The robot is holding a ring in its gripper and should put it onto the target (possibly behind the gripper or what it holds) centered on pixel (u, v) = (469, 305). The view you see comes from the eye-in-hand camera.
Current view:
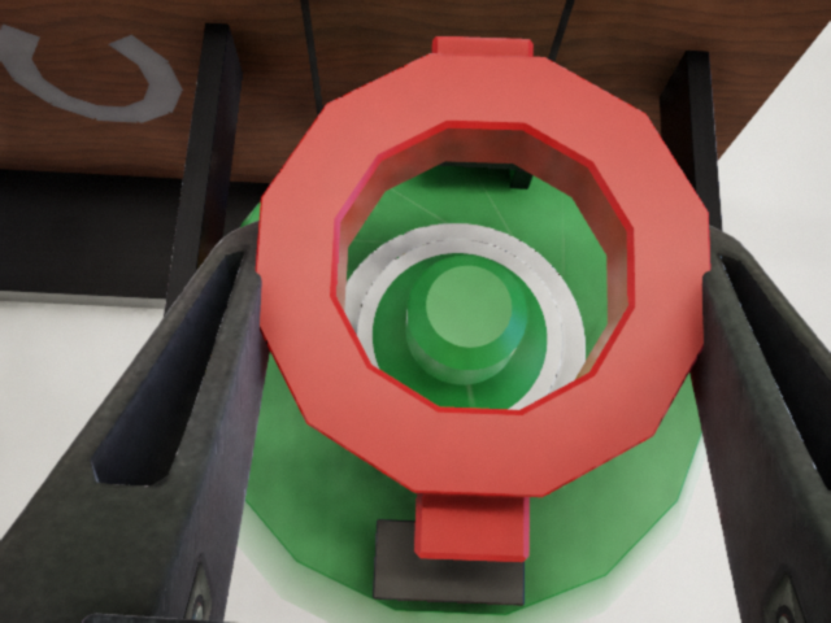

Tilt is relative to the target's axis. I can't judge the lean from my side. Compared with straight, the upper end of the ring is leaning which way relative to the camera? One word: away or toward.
toward
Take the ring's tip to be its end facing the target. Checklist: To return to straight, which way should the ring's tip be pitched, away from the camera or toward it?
The tip should be pitched 6.2° toward the camera.
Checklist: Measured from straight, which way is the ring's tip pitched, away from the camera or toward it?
The tip is pitched 6.2° away from the camera.
